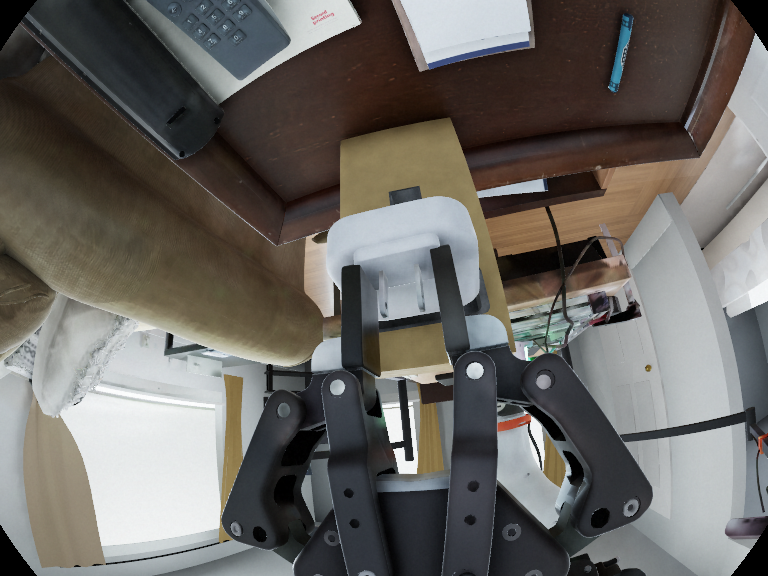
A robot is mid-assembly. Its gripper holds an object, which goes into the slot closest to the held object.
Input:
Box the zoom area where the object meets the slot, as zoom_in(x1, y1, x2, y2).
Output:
zoom_in(280, 150, 530, 400)
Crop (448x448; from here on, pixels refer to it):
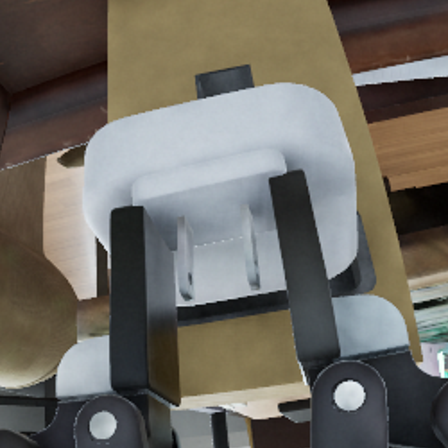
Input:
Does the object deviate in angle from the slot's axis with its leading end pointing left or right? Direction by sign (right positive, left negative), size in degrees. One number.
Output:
+0.3
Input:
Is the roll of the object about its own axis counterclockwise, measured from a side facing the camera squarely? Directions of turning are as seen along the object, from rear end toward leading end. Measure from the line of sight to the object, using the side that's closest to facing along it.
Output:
no
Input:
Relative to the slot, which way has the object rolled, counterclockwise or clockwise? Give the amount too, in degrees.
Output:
clockwise, 0.3 degrees
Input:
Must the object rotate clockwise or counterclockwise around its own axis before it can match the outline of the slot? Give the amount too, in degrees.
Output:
counterclockwise, 0.3 degrees
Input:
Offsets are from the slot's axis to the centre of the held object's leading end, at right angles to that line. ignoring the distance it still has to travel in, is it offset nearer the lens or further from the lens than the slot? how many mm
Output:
nearer the lens, 2.6 mm
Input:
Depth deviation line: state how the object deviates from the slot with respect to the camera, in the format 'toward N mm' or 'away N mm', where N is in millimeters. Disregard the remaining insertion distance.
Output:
toward 2.6 mm
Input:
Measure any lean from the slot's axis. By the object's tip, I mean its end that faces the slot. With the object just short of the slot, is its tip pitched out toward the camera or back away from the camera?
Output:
Out toward the camera
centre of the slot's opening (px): [251, 269]
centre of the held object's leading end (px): [248, 264]
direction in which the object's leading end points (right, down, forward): [0.26, 0.46, 0.85]
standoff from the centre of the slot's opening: 10.8 mm
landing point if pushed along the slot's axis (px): [253, 276]
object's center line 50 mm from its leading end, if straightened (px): [218, 182]
